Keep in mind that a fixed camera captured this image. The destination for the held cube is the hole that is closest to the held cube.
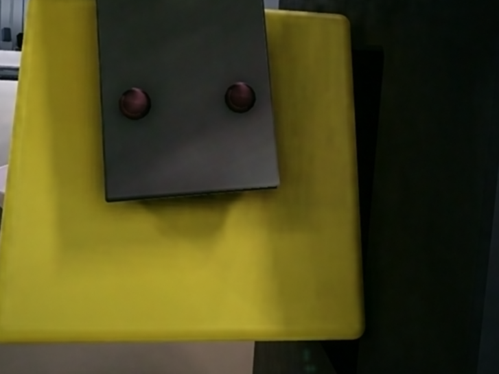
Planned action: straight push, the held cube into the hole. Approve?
No. Turn the held cube 22° clockwise, as seen from its back end. Then slide it straight in.
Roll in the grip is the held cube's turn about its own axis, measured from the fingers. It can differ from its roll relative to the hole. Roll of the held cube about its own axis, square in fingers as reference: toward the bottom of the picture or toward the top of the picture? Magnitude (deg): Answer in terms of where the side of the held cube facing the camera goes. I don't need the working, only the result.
10° up
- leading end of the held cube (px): [319, 189]
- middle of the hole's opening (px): [321, 188]
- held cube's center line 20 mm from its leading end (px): [211, 186]
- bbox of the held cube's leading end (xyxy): [290, 11, 370, 340]
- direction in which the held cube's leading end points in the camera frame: [0.99, 0.05, 0.16]
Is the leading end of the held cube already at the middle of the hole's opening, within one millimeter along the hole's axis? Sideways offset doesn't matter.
yes
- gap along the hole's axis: 1 mm
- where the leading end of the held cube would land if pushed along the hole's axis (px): [322, 189]
